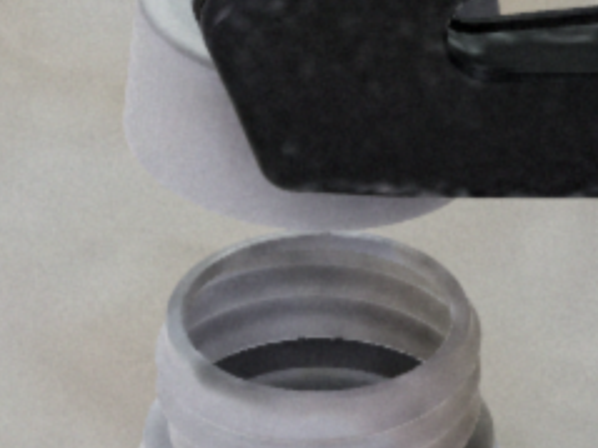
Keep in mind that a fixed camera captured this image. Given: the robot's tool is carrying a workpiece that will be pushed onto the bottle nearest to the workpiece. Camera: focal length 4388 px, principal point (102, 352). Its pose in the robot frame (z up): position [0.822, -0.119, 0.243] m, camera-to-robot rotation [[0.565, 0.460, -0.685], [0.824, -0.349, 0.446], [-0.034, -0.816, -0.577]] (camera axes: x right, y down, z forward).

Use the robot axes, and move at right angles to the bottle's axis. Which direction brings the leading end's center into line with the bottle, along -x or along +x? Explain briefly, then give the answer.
Move right ≈ 0.6 mm, along [0.59, 0.80, 0.00]
Move to the far side ≈ -2.4 mm, along [-0.80, 0.59, 0.00]
x: 0.6 × 0.59 + -2.4 × -0.8 = 2.3 mm
So: +x
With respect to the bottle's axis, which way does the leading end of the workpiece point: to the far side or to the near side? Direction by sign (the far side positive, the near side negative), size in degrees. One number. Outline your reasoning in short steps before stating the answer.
If it were straight, the workpiece would be seen about 58° from end-on
It's seen about 59° from end-on
Its upper end leans 59 - 58 = 1° to the far side, so its leading end points to the near side
So: -1
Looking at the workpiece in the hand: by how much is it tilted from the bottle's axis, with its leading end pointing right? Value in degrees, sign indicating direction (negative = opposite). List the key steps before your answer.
Leading end at (308, 132)
10 mm back along its center line: (317, 9)
If it were straight, that would be at (307, 10)
The difference has a component of 10.2 px right
At about 14.45 px/mm, that's 10.2 / 14.45 = 0.7 mm
Its upper end leans asin(0.7 / 10) = 4° that way, so its leading end points left
So: -4
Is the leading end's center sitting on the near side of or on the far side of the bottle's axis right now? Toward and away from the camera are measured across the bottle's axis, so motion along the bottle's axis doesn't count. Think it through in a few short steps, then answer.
Leading end at (308, 132), bottle at (318, 309)
Gap along the axis ≈ 13.5 mm
Pushed straight on, it lands at (309, 290)
Its miss has a component of 19.3 px to the far side
Scale that way ≈ 7.88 px/mm
Offset = 19.3 / 7.88 = 2.4 mm
So: Far side
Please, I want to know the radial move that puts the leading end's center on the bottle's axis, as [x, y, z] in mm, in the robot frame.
[2.3, -0.9, 0.0]
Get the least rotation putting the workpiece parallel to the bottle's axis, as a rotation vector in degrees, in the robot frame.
[4, -2, 0]
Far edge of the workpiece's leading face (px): (307, 39)
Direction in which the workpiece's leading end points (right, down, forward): [-0.04, 0.82, 0.56]
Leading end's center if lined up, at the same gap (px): (317, 151)
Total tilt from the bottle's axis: 4°
